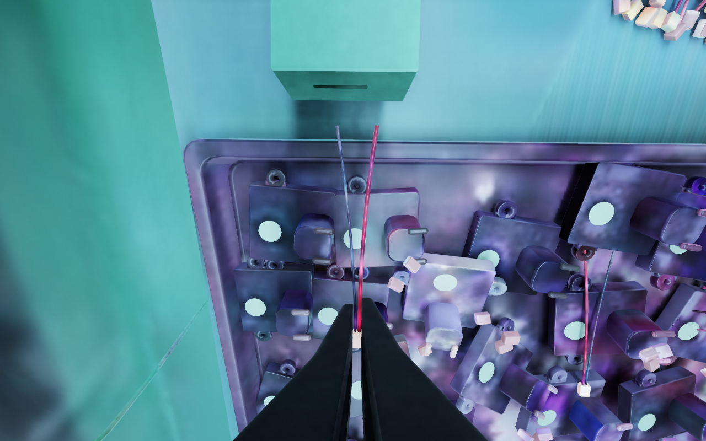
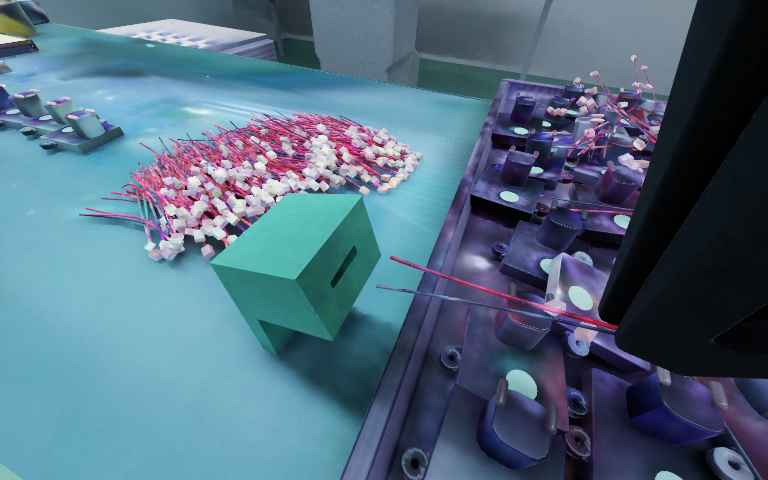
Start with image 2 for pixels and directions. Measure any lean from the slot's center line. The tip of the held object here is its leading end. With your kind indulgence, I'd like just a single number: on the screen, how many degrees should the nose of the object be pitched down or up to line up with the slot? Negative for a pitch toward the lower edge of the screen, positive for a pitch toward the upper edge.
-6.0°
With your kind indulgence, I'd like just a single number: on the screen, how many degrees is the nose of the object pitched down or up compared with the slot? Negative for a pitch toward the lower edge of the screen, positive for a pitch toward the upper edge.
+6.0°
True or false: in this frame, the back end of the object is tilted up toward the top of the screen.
False
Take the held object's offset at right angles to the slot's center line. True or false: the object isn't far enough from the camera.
False
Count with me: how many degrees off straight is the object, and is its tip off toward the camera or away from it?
7.9 degrees, toward the camera.
